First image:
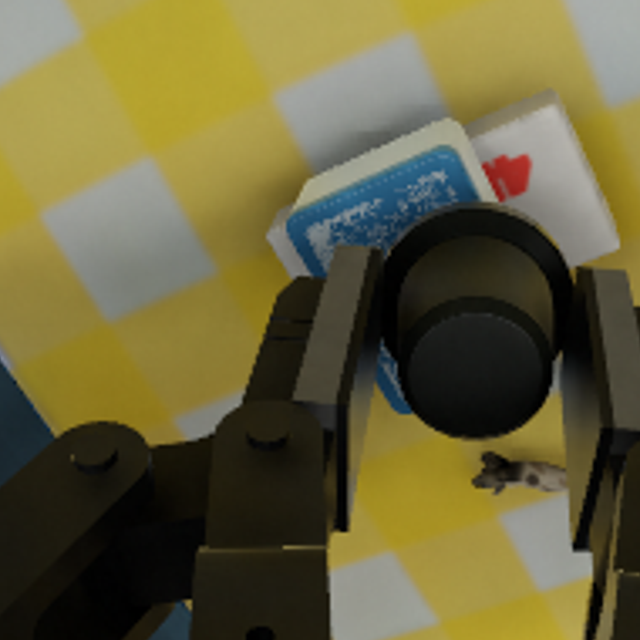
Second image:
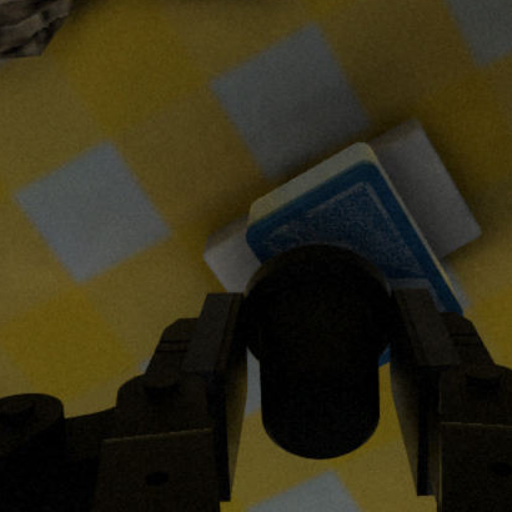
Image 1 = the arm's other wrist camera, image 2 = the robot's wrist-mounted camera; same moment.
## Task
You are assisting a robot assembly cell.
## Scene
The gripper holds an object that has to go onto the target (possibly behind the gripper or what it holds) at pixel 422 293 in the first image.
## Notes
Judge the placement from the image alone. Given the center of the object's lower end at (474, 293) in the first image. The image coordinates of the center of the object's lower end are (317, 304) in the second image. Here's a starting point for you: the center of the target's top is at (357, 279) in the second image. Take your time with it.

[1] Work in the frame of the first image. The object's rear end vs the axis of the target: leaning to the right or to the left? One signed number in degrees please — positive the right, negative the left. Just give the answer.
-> 0
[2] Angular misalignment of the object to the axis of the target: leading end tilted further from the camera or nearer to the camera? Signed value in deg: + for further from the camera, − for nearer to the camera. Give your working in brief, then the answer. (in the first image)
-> If it were straight, the object would be seen about 28° from end-on
It's seen about 18° from end-on
Its rear end leans 28 - 18 = 10° nearer to the camera, so its leading end points further from the camera
So: 10
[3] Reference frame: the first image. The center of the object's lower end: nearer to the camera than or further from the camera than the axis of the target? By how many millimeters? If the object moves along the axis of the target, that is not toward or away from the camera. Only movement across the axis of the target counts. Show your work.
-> The first image: leading end at (474, 293), target at (422, 293)
The second image: leading end at (317, 304), target at (357, 279)
Let g be the gap along the axis, d the offset away from the first image's camera, and s the offset to the right in the first image
s ≈ 8.5 mm
In the first image it looks -1.2 mm out along the axis: 0.48 g + 0.88 d - 0.05 s = -1.2
In the second image it looks 3.8 mm out along the axis: 0.44 g - 0.89 d - 0.14 s = 3.8
Solving: g = 4.5 mm, d = -3.4 mm
So: nearer, 3.4 mm
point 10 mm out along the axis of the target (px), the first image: (417, 324)
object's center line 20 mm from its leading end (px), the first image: (474, 338)
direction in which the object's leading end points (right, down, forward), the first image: [0.00, -0.36, 0.93]
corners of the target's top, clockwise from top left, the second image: (238, 234), (371, 158), (470, 321), (344, 388)
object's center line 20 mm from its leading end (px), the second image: (319, 370)
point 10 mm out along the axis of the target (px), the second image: (361, 301)
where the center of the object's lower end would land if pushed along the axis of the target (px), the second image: (317, 294)
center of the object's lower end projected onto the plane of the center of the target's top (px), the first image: (475, 280)
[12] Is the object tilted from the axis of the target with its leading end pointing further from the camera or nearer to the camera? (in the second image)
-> nearer
